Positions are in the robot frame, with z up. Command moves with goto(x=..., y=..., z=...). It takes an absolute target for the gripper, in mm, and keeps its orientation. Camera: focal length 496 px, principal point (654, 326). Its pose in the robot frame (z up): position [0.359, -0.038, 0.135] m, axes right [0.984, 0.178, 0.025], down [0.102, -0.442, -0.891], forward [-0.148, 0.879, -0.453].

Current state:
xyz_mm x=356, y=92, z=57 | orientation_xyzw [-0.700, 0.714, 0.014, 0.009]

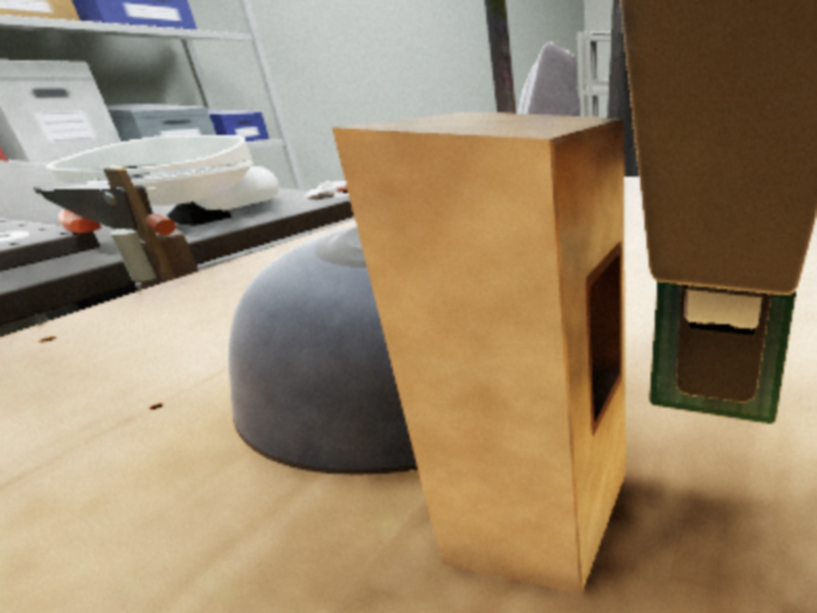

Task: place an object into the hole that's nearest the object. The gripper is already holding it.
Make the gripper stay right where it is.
goto(x=356, y=92, z=57)
